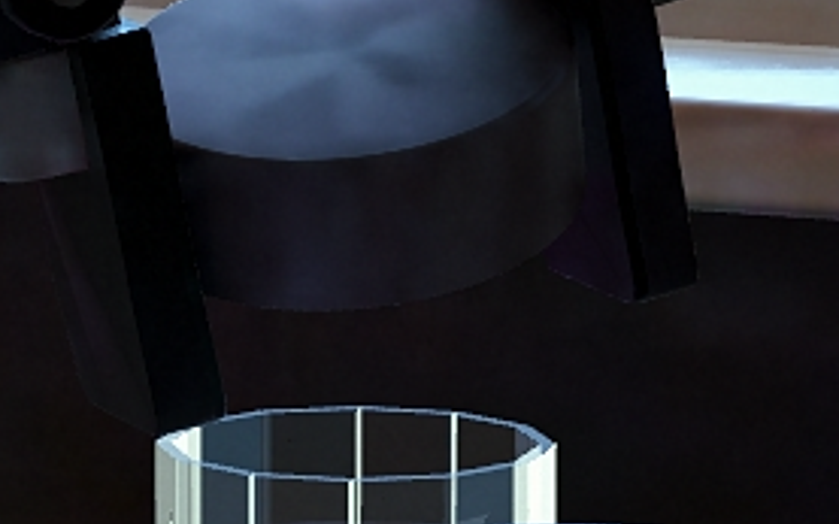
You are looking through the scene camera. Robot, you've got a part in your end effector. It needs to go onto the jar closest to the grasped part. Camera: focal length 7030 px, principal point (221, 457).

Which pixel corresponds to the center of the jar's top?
(355, 442)

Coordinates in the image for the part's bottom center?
(355, 200)

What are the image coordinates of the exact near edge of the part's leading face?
(362, 310)

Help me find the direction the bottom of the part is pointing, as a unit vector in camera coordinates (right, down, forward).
[0.10, 0.87, 0.49]

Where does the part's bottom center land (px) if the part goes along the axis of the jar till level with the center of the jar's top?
(354, 442)

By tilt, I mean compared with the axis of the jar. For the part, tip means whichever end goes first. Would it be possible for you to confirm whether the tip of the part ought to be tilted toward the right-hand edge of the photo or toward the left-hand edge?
It ought to be tilted toward the left-hand edge.

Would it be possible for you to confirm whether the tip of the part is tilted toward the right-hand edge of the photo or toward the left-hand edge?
It is tilted toward the right-hand edge.

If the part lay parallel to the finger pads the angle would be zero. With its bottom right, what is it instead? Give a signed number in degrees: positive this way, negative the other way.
0

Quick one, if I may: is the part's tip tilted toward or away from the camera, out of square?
Away

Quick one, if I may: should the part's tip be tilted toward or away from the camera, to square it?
Toward
